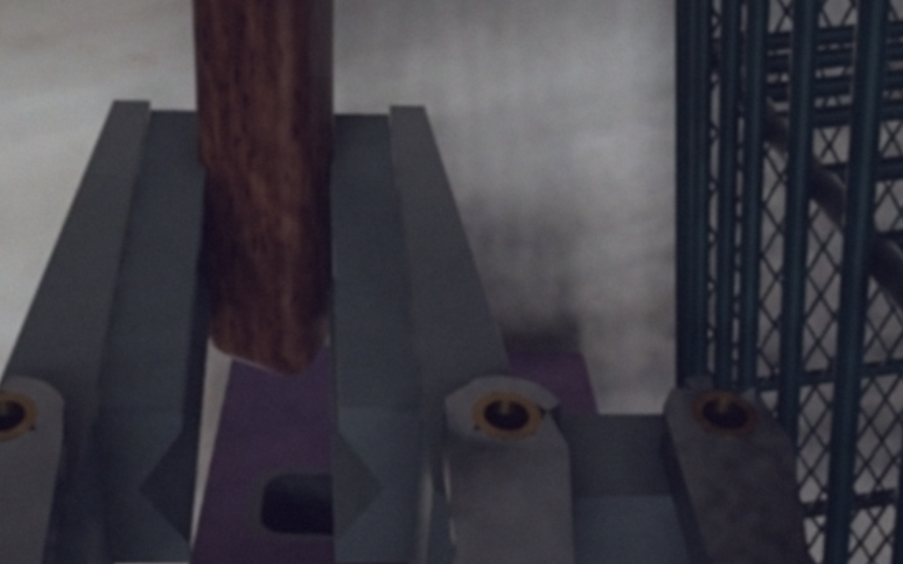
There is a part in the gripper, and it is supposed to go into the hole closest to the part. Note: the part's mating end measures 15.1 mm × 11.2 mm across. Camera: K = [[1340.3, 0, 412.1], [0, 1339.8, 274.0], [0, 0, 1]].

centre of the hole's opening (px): [326, 503]
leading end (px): [268, 352]
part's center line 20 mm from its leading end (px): [266, 225]
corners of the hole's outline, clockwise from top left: [266, 473], [391, 475], [391, 536], [257, 533]
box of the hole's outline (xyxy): [257, 473, 391, 536]
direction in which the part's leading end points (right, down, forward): [-0.05, 0.81, 0.58]
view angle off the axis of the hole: 54°
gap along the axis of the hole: 25 mm
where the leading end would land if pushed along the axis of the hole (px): [270, 506]
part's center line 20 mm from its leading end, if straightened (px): [267, 212]

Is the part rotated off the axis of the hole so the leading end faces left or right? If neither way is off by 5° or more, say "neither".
neither

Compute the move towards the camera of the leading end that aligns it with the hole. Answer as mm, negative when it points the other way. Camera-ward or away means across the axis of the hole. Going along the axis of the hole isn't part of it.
0

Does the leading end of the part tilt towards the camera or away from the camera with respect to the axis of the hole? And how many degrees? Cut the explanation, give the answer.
away, 10°

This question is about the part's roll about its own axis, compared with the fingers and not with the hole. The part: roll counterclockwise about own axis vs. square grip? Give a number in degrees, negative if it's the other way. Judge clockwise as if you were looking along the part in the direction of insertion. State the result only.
-29

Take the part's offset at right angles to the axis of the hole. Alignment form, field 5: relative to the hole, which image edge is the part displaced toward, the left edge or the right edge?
Left edge

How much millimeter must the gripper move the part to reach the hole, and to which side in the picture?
8 mm to the right

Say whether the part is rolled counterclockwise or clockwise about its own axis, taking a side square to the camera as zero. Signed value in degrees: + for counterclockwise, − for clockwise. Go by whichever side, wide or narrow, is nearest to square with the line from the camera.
-30

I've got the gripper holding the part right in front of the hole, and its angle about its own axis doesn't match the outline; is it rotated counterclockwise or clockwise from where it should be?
It's rotated 25° clockwise from where it should be.

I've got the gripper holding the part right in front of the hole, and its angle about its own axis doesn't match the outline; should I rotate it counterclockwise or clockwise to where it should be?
Rotate it 25° counterclockwise.
